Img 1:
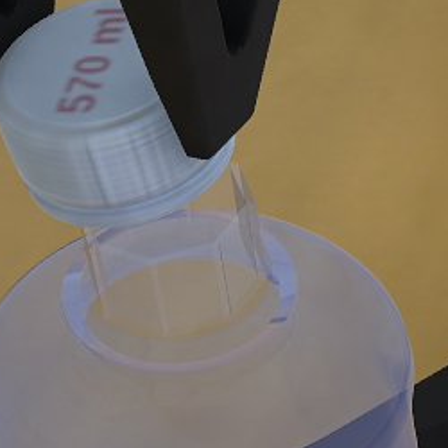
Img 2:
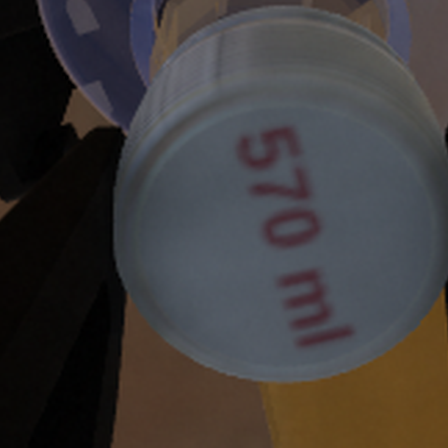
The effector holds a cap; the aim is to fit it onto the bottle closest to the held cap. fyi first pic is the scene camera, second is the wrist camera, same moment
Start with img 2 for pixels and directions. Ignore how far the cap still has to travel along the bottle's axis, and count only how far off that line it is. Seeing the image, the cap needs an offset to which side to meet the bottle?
The left

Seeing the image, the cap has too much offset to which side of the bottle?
The right

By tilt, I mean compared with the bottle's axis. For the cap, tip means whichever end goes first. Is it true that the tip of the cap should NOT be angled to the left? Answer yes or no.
yes

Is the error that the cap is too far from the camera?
No

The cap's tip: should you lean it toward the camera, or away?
toward

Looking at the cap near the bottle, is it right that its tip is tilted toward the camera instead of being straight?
No
